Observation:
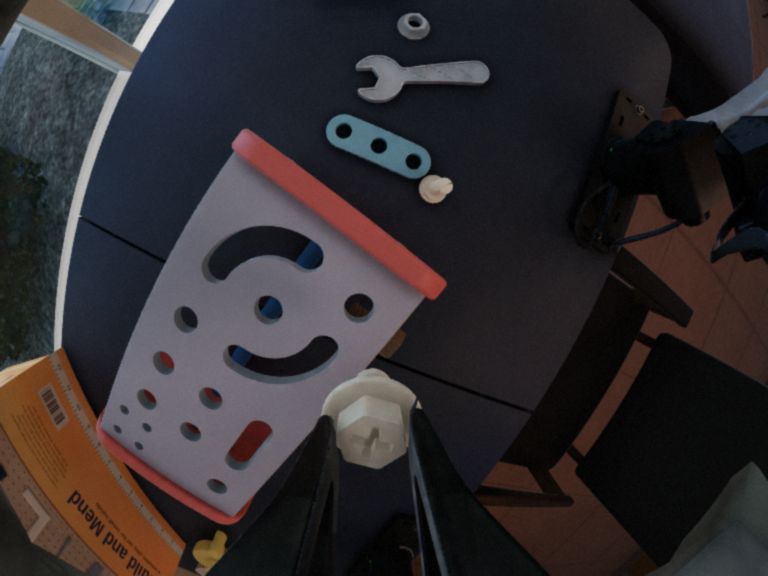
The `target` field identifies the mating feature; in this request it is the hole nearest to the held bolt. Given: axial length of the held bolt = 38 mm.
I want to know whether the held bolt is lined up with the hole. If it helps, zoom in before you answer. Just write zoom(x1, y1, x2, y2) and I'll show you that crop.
zoom(270, 250, 480, 460)
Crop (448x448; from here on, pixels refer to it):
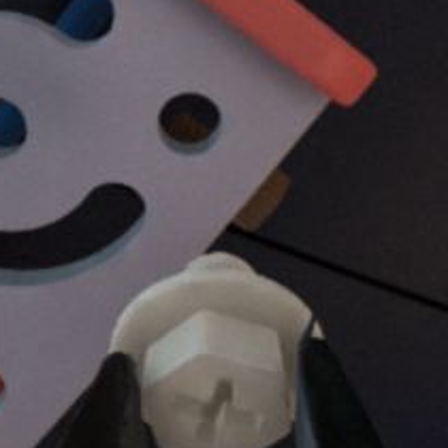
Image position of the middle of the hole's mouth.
(189, 124)
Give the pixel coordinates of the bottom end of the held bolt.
(217, 280)
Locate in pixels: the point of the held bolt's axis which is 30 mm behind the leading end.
(215, 380)
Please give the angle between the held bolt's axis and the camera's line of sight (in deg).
30.2°
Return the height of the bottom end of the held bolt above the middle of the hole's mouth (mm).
46.7 mm
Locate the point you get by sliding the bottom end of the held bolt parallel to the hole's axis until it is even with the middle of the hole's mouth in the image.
(207, 188)
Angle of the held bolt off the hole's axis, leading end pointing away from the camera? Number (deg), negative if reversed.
-1.4
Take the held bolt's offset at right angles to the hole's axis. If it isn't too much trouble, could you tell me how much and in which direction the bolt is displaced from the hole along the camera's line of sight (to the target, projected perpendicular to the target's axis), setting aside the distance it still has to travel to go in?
16.6 mm away from the camera
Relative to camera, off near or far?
Far
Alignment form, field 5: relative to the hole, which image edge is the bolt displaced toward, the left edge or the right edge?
Right edge
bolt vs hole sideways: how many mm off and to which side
3.2 mm, right
